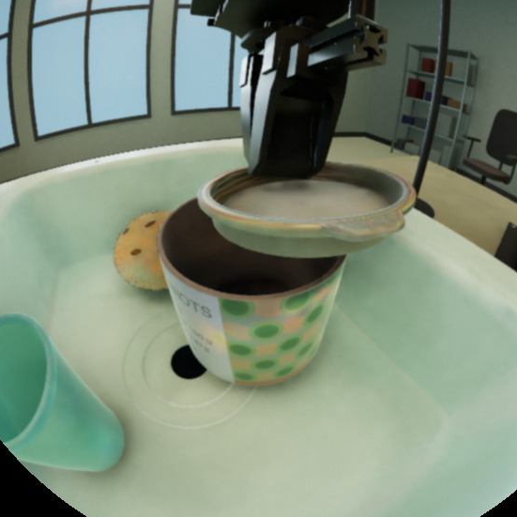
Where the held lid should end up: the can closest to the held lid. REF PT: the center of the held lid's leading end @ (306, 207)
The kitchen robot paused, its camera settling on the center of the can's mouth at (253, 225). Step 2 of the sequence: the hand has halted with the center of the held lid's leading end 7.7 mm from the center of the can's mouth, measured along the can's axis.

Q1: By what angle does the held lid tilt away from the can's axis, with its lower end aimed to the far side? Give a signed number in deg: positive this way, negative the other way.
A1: -7.2
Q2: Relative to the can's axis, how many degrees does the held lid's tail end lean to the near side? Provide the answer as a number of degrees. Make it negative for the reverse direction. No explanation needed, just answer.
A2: -7.2
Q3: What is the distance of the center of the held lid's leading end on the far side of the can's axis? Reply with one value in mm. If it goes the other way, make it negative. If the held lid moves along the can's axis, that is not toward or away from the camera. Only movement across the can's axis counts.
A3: 1
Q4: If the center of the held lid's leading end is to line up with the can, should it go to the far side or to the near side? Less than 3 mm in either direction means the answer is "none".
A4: none
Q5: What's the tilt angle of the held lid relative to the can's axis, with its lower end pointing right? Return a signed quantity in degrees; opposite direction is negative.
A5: 6.3
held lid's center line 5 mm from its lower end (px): (306, 192)
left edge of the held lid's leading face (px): (216, 210)
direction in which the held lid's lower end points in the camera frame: [0.04, 0.93, 0.36]
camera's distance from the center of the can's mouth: 8.3 cm
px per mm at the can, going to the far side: 1.7
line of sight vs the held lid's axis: 68.6°
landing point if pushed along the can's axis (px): (304, 228)
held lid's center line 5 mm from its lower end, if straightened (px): (308, 193)
